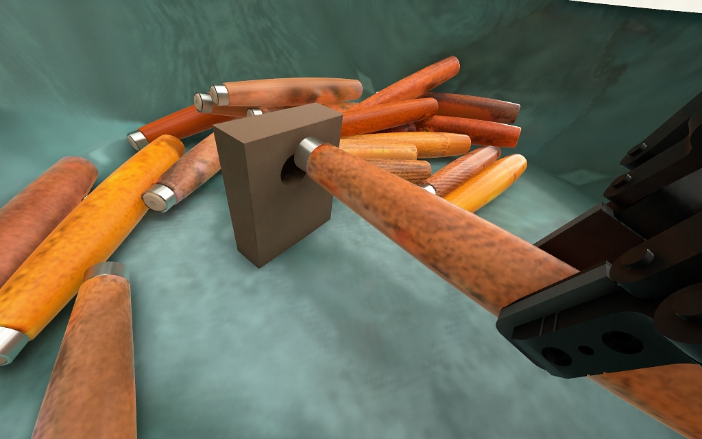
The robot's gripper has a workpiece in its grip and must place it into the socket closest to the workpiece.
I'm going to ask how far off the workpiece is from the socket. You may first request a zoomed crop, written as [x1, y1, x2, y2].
[220, 80, 390, 250]
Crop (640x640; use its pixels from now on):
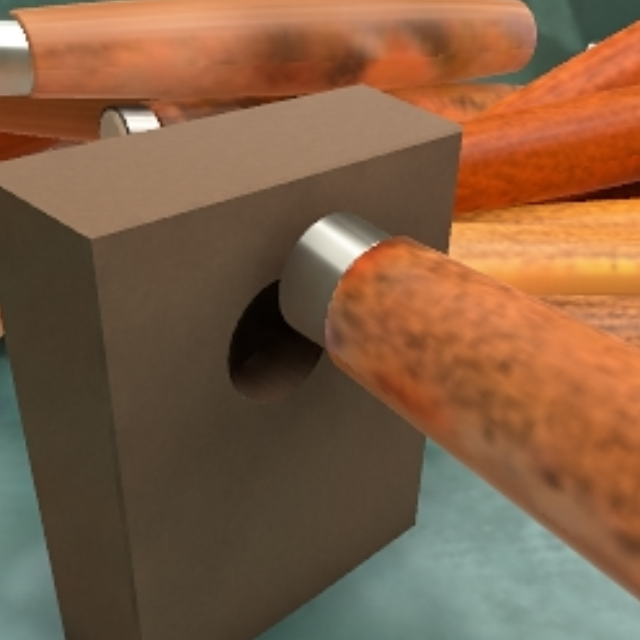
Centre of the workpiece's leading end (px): (317, 268)
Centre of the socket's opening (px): (281, 340)
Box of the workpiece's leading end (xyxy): [271, 208, 361, 324]
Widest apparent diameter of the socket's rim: 138 px
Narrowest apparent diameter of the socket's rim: 89 px
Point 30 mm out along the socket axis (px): (442, 434)
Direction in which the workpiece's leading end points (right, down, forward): [-0.77, -0.53, 0.35]
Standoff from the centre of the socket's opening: 1.8 mm
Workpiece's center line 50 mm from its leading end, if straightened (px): (619, 428)
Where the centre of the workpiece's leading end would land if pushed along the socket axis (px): (308, 263)

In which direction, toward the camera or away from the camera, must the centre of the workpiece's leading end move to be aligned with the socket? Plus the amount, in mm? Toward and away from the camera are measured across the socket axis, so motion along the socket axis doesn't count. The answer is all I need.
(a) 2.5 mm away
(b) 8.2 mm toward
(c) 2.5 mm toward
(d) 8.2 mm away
a

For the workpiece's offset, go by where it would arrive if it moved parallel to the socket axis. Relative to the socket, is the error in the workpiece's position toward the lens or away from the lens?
Toward the lens

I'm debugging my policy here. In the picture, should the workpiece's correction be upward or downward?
Downward

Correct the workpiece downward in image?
Yes

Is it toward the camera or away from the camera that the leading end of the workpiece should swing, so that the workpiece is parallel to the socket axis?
Away

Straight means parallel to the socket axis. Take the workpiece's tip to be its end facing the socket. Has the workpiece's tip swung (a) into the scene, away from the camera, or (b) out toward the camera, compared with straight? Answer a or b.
b

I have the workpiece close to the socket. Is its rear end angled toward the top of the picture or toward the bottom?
Bottom
